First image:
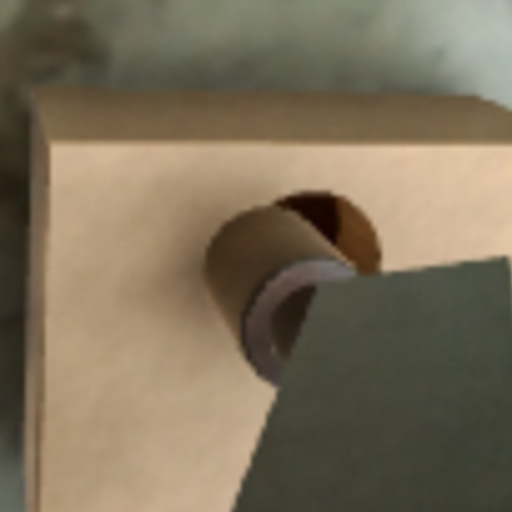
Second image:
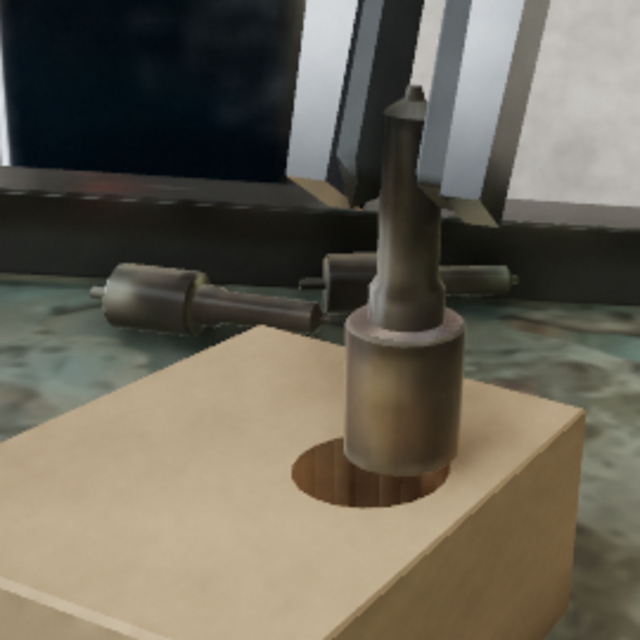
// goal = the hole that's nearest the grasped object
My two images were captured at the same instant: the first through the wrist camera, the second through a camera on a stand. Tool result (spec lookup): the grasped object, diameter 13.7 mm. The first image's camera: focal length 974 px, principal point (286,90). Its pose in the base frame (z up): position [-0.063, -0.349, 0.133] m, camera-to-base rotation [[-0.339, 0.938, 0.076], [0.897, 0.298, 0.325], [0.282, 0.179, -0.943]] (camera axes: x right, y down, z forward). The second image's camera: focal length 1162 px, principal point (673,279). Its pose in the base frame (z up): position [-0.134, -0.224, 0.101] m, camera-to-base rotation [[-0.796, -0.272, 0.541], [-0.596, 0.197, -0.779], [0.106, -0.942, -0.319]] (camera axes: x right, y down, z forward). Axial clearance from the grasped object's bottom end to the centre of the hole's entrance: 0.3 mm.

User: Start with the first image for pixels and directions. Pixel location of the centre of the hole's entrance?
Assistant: (306,268)

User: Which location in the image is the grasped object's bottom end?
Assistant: (262,264)

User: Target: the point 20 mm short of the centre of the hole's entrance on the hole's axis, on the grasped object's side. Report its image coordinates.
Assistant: (370,342)

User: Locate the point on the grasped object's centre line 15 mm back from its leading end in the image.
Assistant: (304,317)

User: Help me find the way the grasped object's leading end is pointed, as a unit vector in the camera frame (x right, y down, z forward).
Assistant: [-0.29, -0.17, 0.94]

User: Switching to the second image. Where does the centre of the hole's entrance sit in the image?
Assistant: (371,468)

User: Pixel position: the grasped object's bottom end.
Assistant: (402,450)

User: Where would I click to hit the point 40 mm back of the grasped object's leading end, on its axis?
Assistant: (413,130)

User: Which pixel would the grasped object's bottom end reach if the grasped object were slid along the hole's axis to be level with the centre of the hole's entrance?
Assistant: (402,452)

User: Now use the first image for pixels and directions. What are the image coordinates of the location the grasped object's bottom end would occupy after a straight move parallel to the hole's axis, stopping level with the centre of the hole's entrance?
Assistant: (261,263)

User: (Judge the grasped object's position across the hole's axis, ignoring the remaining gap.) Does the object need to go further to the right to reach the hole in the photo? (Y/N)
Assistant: Y

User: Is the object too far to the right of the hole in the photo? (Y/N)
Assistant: N

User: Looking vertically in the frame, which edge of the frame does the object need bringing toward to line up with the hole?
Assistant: The bottom edge

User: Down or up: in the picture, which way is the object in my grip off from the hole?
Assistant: up
